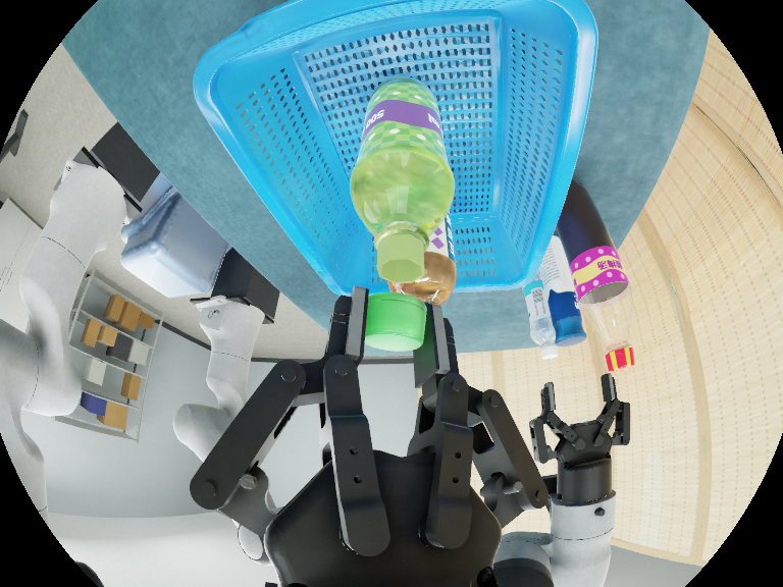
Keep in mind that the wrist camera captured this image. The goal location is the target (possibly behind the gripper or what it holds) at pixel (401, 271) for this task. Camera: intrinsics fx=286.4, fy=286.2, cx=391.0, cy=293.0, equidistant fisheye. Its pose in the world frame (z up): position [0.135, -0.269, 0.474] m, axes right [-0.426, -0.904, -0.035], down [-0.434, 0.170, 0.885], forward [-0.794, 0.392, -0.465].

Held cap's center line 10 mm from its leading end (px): (392, 326)

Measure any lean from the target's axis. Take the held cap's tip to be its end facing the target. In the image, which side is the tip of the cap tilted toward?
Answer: Right

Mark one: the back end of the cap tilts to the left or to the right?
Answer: left
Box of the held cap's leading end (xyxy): [363, 291, 426, 318]
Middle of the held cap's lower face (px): (394, 306)
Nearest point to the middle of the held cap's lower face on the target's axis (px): (400, 304)
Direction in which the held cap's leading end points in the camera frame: [0.10, -0.89, 0.45]
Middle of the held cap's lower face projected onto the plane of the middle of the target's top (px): (395, 273)
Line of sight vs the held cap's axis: 66°
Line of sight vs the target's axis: 58°

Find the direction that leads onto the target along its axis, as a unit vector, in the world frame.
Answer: [0.00, 0.00, -1.00]
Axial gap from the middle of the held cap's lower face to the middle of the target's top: 18.6 mm

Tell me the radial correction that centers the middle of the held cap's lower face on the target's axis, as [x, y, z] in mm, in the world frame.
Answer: [0.7, -3.3, 0.0]

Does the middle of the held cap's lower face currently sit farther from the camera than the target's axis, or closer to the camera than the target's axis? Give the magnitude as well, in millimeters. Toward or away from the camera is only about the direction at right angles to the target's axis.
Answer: 2.1 mm farther

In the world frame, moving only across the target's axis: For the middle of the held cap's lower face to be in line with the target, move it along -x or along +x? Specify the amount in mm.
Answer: 0.7 mm +x
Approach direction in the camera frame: [0.04, -0.88, 0.46]
